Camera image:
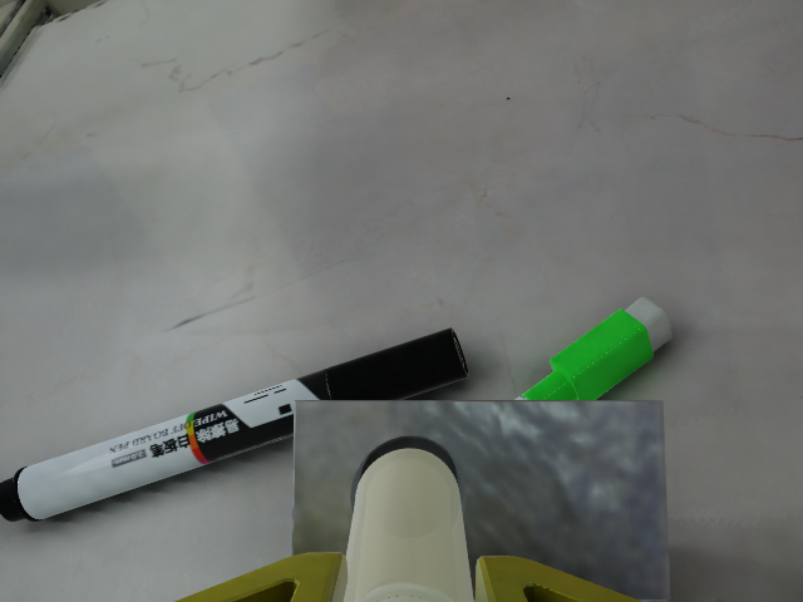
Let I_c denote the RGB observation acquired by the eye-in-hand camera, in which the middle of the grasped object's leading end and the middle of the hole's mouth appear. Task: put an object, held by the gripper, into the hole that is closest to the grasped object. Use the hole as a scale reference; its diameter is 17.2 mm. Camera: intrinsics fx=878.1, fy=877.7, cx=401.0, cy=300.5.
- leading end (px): (408, 498)
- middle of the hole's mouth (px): (408, 495)
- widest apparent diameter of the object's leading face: 105 px
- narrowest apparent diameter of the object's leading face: 99 px
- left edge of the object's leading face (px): (355, 498)
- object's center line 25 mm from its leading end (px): (406, 579)
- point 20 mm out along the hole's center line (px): (408, 510)
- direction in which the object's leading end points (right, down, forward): [0.02, -0.15, 0.99]

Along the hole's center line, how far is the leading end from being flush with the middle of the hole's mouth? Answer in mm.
Unclear when looking along the axis: roughly 0 to 13 mm. A side view would settle it.
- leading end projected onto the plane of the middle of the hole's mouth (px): (408, 495)
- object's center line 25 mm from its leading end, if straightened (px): (407, 520)

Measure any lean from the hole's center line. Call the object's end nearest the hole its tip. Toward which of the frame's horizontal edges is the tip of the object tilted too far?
Toward the top edge
